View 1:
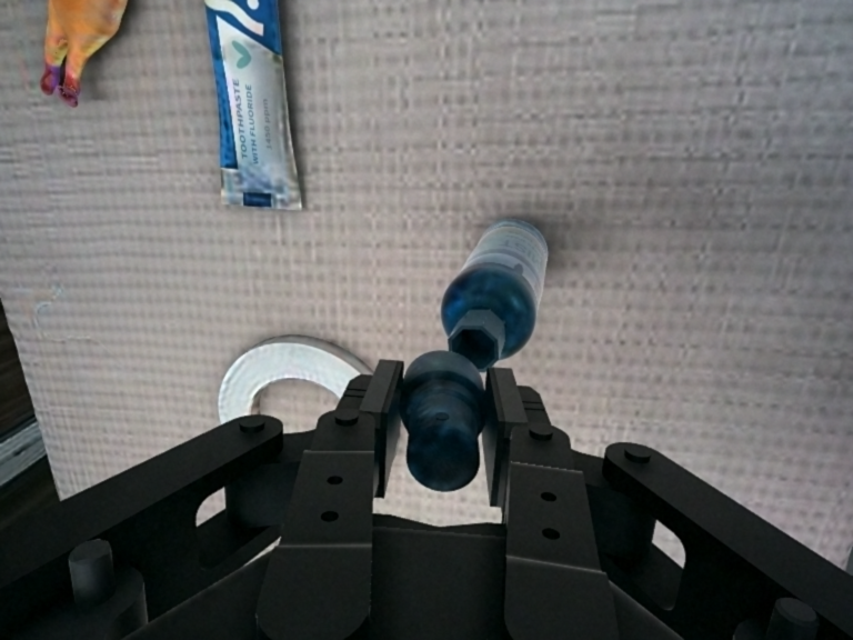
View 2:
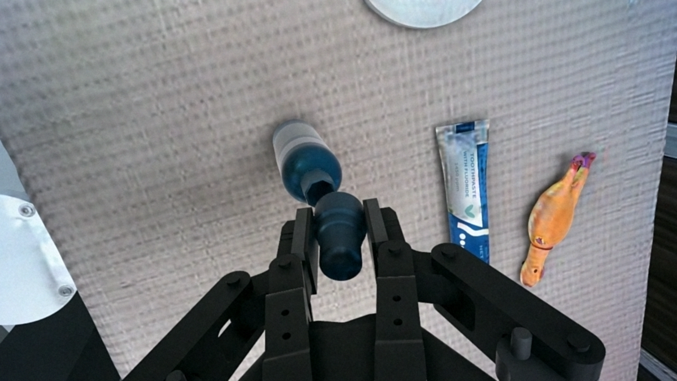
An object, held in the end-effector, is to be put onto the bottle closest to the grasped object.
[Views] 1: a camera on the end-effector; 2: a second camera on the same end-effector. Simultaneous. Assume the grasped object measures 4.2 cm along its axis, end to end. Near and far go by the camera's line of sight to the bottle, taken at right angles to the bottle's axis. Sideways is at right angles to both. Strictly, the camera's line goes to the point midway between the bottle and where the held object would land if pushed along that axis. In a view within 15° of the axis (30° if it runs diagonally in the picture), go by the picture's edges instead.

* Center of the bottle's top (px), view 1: (473, 349)
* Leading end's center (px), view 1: (443, 386)
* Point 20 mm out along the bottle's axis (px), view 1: (462, 375)
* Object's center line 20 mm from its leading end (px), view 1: (441, 416)
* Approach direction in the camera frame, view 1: [0.25, -0.36, 0.90]
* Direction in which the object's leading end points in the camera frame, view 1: [0.06, -0.28, 0.96]
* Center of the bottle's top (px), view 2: (321, 193)
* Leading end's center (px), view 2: (339, 212)
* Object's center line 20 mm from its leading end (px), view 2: (341, 235)
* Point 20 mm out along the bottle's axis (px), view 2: (328, 207)
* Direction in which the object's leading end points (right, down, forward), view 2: [-0.04, -0.46, 0.89]
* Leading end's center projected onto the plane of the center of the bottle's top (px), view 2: (328, 192)
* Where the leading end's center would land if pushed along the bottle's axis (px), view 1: (461, 347)

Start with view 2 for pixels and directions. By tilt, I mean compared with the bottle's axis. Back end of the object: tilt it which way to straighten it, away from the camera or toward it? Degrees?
Toward the camera, 3°

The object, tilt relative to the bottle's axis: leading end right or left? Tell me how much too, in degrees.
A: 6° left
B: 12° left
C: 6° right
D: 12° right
D

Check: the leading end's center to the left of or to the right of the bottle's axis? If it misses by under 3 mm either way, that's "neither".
Right

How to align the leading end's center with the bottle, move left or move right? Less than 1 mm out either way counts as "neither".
Left
